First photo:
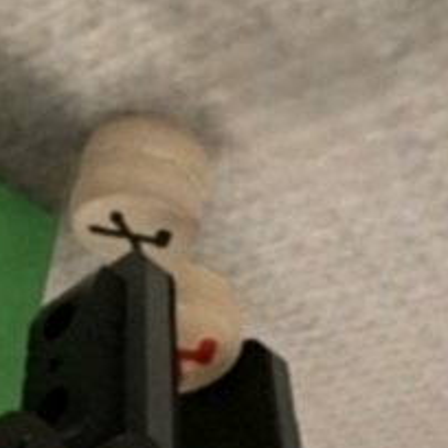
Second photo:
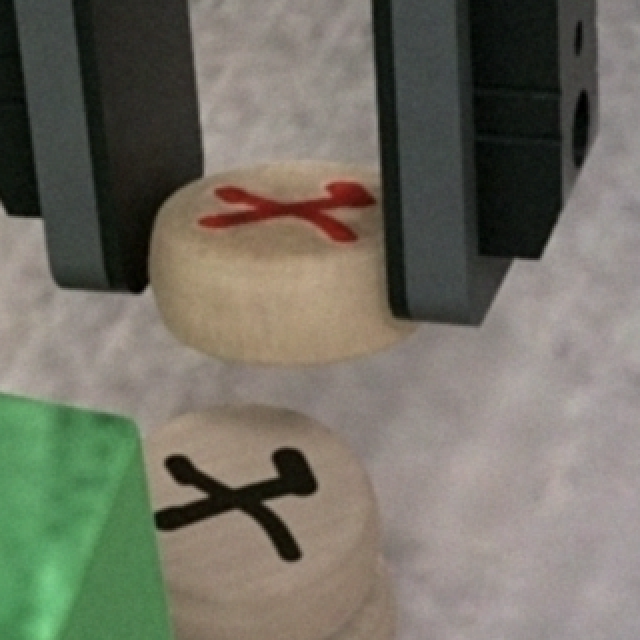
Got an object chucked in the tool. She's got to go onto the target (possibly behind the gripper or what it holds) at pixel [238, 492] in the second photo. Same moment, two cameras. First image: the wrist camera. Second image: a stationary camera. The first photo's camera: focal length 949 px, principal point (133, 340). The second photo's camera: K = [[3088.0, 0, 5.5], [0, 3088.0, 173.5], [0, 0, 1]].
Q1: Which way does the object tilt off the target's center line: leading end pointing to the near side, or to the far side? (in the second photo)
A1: near side
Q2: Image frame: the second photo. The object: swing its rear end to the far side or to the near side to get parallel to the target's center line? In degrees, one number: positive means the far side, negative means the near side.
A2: -20
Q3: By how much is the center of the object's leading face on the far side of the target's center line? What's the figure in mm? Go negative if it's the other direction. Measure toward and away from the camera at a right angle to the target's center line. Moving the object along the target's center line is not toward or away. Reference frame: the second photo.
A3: +5
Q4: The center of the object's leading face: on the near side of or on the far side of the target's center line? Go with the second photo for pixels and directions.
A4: far side
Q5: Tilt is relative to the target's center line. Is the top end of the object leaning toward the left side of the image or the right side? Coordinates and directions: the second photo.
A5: Right side
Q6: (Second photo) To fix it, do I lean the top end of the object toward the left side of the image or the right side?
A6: Left side
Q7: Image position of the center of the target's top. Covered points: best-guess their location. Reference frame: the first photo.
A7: (133, 234)
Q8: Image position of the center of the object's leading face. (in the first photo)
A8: (167, 309)
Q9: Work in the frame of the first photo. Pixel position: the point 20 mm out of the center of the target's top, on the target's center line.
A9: (119, 329)
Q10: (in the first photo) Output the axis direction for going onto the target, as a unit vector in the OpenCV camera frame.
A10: [0.12, -0.89, 0.45]
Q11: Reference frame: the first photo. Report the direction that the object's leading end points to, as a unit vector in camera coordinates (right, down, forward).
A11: [-0.07, -0.71, 0.70]
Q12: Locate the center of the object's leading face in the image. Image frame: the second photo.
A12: (296, 314)
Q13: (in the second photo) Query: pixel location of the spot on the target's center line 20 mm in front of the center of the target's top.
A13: (223, 331)
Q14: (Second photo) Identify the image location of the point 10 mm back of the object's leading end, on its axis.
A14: (291, 207)
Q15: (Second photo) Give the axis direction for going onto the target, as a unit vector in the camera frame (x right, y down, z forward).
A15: [0.11, 0.74, 0.66]
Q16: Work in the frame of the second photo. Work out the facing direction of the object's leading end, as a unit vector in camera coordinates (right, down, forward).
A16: [0.08, 0.93, 0.36]
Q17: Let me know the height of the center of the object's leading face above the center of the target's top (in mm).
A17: 16 mm
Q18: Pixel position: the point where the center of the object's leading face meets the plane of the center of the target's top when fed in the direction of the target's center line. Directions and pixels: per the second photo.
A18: (305, 443)
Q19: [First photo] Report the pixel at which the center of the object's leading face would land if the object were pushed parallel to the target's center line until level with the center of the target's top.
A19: (176, 232)
